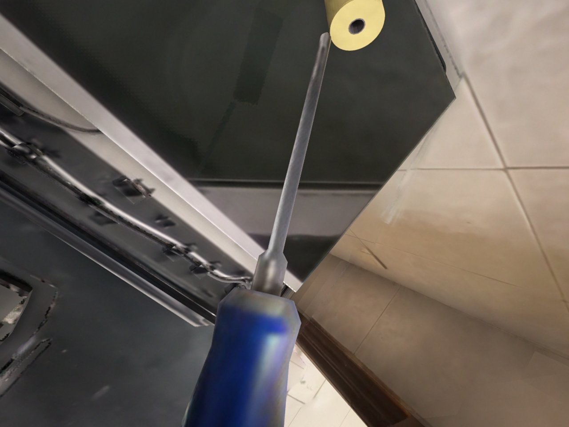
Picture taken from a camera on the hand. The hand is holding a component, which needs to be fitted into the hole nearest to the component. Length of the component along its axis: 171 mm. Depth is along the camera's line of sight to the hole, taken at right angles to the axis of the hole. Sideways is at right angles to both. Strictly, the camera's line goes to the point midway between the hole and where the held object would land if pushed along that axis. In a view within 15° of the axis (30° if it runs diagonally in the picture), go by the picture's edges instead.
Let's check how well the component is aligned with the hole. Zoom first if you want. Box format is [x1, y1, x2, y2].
[270, 0, 390, 120]
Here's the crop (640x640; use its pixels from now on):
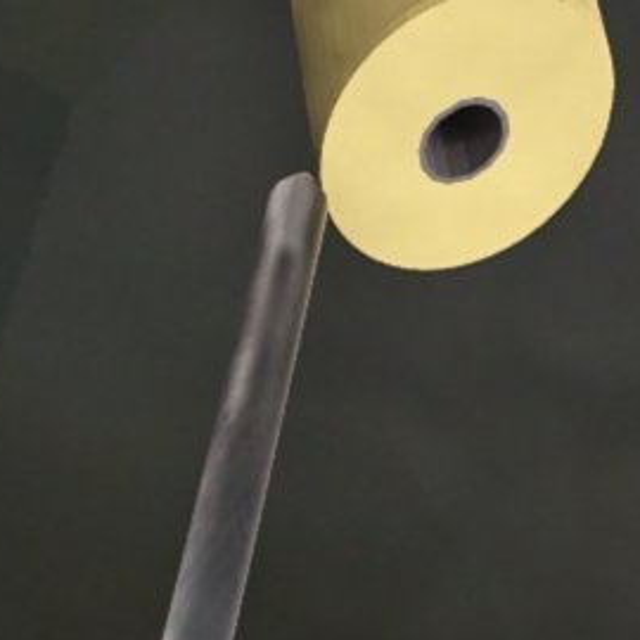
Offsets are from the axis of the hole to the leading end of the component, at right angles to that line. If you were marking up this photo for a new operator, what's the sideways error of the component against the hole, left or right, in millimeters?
Left, 9.5 mm
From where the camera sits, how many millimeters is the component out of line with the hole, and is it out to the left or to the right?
9.5 mm, to the left
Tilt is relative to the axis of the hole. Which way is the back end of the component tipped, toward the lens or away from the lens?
Toward the lens
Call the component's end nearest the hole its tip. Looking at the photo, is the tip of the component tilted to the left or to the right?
To the right.
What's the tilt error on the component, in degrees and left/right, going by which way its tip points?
14° right
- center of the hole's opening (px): (463, 142)
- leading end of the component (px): (305, 172)
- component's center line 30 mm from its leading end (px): (223, 546)
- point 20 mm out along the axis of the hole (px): (513, 389)
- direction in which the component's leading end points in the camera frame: [0.20, -0.92, 0.34]
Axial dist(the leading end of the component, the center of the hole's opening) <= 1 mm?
yes
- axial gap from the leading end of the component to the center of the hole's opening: 0.8 mm
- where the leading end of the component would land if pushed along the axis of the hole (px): (303, 163)
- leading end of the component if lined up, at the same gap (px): (465, 151)
